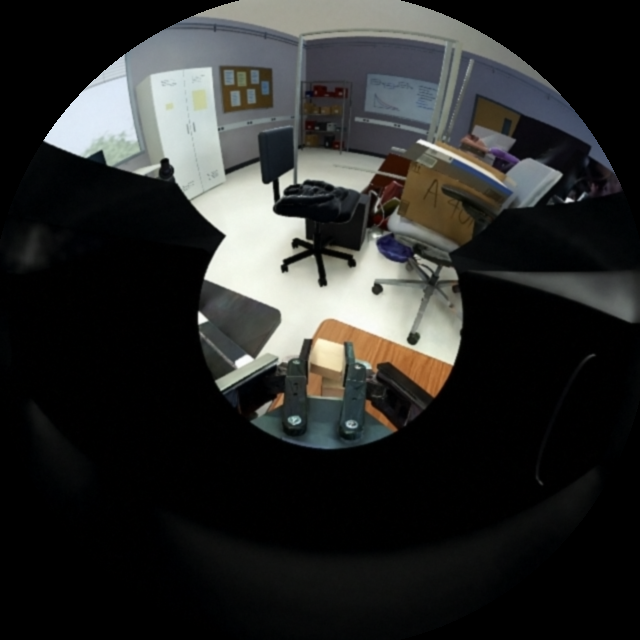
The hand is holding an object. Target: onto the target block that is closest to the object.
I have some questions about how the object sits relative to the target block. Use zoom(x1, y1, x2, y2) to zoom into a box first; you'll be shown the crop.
zoom(270, 310, 380, 420)
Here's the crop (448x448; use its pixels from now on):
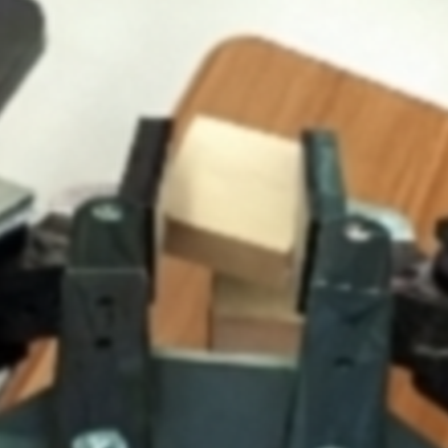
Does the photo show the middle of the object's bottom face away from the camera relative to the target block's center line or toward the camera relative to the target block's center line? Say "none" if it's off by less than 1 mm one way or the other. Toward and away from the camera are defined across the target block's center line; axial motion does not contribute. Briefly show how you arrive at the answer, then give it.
Lower end at (236, 219), target block at (279, 256)
Gap along the axis ≈ 9.6 mm
Pushed straight on, it lands at (233, 238)
Its miss has a component of 11.0 px away from the camera
Scale that way ≈ 3.94 px/mm
Offset = 11.0 / 3.94 = 2.8 mm
Answer: away
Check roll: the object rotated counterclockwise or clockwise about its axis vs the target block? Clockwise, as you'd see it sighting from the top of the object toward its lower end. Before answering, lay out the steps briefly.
Across its lower end, its midline runs from (172, 201) to (301, 238)
Matched to the target block, that would run from (168, 214) to (303, 225)
So it's rolled about 14° clockwise
Answer: clockwise
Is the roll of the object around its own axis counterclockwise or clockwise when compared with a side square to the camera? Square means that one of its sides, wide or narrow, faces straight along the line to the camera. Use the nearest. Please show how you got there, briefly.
Across its lower end, its midline runs from (172, 201) to (301, 238)
Square to the camera, that would run from (168, 212) to (303, 226)
So it's rolled about 13° clockwise
Answer: clockwise
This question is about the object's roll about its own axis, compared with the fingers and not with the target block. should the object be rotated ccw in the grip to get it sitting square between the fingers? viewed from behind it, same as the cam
yes
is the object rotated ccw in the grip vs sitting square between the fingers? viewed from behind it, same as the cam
no
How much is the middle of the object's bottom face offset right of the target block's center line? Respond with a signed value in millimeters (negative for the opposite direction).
-10.9
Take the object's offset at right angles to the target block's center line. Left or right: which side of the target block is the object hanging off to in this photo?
left
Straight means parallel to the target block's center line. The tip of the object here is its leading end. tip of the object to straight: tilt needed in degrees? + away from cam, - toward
+10°
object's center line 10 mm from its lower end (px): (238, 192)
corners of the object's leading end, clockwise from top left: (194, 154), (317, 189), (282, 291), (148, 251)
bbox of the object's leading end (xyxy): [148, 154, 317, 291]
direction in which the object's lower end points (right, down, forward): [-0.03, 0.73, 0.68]
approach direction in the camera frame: [-0.02, 0.61, 0.79]
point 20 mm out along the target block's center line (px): (287, 217)
